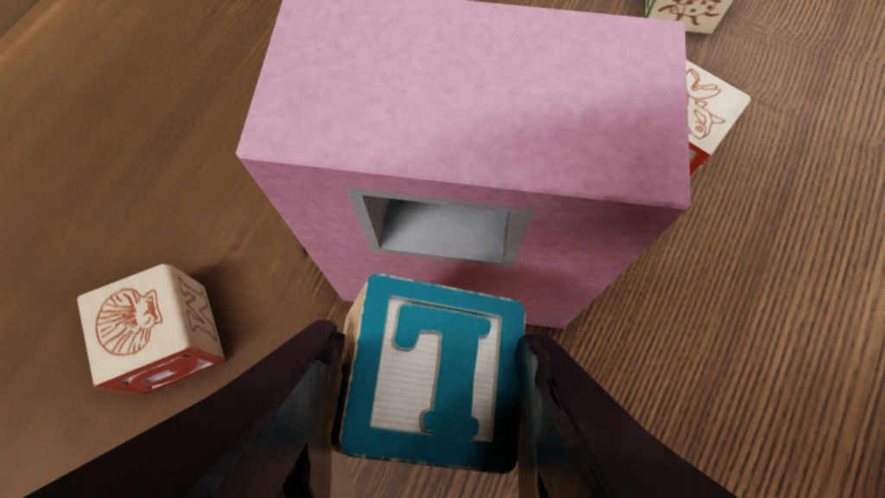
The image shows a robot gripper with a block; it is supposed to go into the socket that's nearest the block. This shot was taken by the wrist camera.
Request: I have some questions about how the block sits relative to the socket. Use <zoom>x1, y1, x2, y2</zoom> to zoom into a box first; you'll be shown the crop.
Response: <zoom>200, 88, 610, 498</zoom>
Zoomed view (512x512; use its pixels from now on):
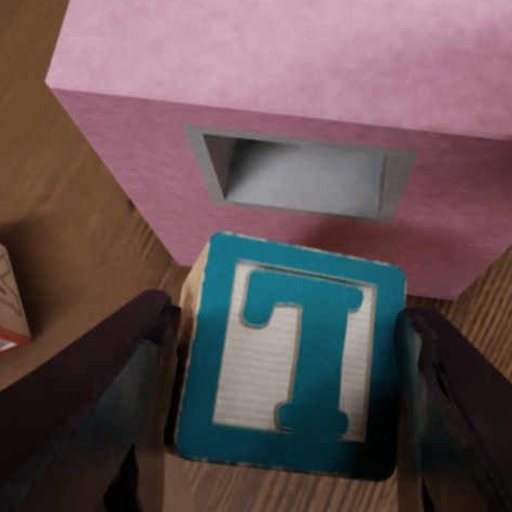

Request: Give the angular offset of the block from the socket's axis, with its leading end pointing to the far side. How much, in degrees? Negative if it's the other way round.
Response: 1

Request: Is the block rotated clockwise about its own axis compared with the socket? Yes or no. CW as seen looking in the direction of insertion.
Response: Yes

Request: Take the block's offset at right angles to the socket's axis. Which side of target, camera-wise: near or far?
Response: Near.

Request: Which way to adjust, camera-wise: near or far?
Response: Far.

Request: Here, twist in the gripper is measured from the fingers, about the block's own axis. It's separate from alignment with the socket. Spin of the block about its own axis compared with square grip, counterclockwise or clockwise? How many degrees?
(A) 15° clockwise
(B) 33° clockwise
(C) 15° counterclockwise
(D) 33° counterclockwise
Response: A

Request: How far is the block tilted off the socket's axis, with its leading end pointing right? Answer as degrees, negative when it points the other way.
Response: -1

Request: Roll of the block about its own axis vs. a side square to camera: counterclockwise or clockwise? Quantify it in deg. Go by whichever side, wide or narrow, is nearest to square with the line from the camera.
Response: 13° clockwise
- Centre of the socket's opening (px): (300, 181)
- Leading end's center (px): (286, 269)
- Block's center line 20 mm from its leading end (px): (270, 394)
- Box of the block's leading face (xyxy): [186, 227, 407, 301]
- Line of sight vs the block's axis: 75°
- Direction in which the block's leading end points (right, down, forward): [0.11, -0.93, 0.36]
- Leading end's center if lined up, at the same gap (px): (286, 275)
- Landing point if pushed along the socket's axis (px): (300, 173)
